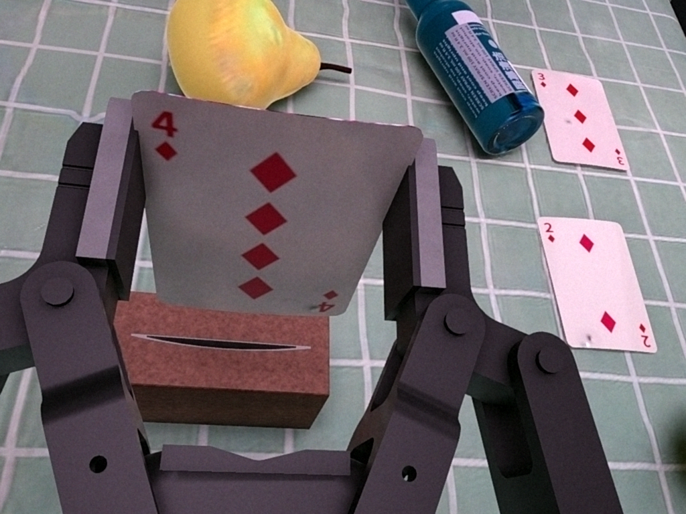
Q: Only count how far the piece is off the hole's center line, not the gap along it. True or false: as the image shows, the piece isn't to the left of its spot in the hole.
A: True
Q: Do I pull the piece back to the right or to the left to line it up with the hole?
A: left
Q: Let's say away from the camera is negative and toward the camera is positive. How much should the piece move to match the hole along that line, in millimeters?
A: -12.1 mm
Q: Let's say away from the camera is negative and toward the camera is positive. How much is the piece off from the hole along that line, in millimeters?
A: +12.1 mm
